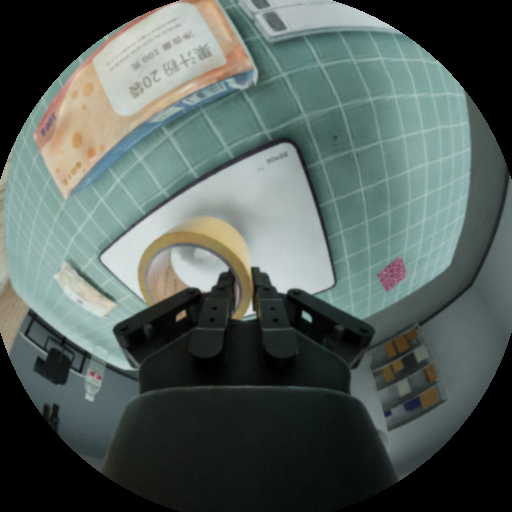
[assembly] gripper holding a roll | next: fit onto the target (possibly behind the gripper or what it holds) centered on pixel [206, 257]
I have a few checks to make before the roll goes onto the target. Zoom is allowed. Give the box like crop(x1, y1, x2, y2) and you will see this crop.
crop(140, 180, 290, 330)
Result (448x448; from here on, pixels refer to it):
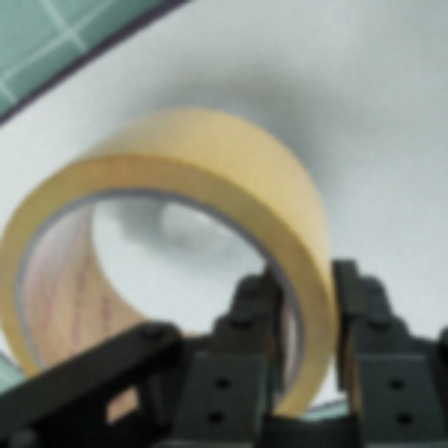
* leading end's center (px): [192, 243]
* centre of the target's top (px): [197, 230]
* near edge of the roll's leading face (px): [228, 113]
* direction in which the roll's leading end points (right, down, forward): [-0.06, -0.39, 0.92]
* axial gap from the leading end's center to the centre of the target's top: 14.4 mm
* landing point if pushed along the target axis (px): [198, 217]
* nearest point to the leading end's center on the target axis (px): [191, 256]
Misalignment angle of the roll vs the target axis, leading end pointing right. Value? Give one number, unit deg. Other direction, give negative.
+6
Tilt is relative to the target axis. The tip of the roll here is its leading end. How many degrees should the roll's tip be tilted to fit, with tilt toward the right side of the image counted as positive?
-6°
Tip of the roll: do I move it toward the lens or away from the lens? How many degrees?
Toward the lens, 15°
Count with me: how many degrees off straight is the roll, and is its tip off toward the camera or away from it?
15 degrees, away from the camera.
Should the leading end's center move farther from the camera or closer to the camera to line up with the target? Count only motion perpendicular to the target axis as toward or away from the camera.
farther
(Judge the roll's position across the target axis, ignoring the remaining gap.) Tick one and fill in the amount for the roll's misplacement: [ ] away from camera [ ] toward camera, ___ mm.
Toward camera, 6.2 mm
